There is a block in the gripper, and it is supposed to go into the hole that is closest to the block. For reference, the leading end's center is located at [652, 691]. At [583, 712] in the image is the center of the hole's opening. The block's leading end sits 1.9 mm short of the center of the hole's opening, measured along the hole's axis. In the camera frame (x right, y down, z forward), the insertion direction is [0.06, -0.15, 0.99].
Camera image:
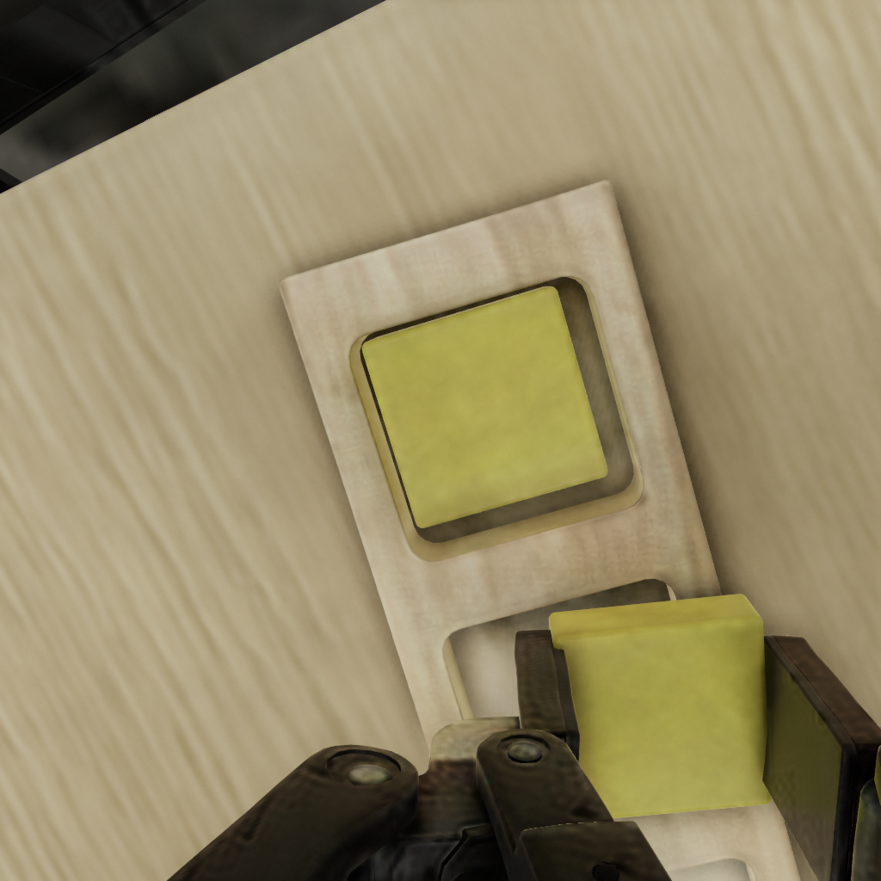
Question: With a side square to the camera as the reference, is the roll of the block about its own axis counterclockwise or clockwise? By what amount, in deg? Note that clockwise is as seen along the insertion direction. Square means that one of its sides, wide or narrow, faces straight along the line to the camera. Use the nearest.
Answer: 16 deg clockwise
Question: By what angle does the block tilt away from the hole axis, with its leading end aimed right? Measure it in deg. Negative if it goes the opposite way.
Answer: -1
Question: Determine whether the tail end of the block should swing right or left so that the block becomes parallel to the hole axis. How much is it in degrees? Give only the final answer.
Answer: 1 deg left
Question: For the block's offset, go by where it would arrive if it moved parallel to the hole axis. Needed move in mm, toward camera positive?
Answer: -1.4 mm
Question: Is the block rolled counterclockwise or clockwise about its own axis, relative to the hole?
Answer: Clockwise
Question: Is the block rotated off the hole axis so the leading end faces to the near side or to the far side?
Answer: Near side
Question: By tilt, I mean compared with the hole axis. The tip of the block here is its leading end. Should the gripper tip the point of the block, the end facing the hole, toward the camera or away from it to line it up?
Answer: Away from it
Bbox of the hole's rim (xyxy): [436, 572, 730, 845]
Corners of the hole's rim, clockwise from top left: [436, 635], [670, 572], [730, 789], [501, 845]
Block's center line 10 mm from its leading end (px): [664, 721]
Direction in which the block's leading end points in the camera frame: [0.02, -0.22, 0.98]
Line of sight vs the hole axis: 24 deg
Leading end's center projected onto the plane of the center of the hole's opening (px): [650, 686]
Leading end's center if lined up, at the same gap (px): [584, 717]
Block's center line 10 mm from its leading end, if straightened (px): [662, 717]
